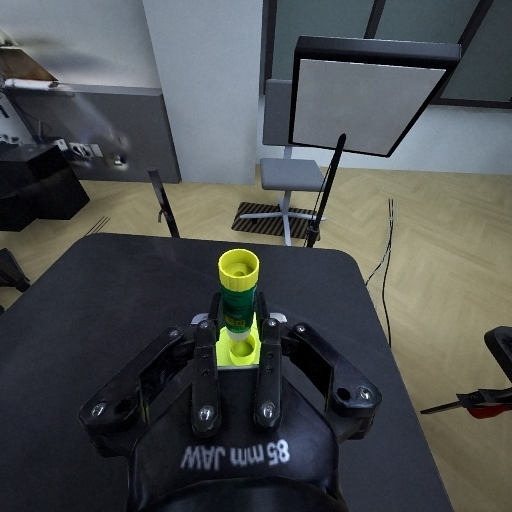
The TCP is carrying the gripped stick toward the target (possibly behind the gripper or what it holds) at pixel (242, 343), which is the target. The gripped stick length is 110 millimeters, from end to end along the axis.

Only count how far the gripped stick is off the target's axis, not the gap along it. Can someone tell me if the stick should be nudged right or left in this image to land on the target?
It should be nudged right.
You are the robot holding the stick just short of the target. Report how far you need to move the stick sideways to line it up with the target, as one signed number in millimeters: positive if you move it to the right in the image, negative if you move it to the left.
+4.2 mm
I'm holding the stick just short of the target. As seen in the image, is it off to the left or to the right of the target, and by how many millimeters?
To the left, 4.2 mm
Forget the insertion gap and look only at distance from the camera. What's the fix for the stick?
Move it toward the camera.
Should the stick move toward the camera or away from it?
toward
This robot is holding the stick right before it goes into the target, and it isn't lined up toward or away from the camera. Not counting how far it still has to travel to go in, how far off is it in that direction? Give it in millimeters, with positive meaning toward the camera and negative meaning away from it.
-11.3 mm
